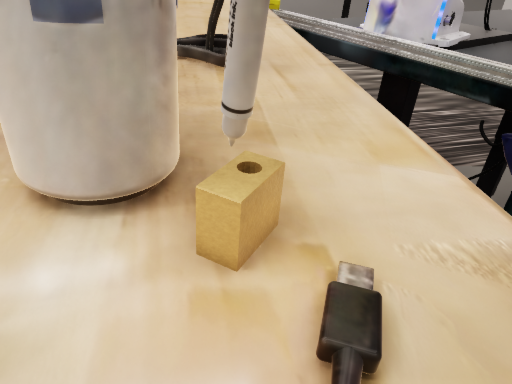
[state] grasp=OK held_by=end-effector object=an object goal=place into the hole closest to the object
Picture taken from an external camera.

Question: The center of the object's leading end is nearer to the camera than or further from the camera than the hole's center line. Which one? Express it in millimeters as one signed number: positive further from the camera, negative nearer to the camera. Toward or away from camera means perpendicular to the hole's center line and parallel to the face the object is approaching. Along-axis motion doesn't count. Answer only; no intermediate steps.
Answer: 0.4

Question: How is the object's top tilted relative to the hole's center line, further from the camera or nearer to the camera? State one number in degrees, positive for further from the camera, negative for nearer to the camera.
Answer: -13

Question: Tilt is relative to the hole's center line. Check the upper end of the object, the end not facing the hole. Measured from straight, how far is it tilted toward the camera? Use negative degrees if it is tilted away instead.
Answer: 13°

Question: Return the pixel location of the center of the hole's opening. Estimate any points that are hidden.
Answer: [249, 167]

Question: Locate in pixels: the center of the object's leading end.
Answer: [231, 145]

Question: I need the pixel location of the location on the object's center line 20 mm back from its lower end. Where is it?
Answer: [238, 96]

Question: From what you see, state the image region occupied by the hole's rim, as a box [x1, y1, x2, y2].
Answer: [236, 161, 262, 173]

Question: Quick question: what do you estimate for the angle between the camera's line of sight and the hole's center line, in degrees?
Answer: 62

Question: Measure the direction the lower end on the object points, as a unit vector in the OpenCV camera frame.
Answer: [-0.16, 0.70, 0.69]

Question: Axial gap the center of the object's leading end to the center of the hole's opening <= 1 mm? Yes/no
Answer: no

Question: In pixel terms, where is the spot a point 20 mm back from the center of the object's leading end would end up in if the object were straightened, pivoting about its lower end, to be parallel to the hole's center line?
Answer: [233, 90]

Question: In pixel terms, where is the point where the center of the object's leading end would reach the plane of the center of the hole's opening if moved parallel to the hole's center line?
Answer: [230, 165]

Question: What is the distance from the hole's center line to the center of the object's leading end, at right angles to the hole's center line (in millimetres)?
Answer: 7.0
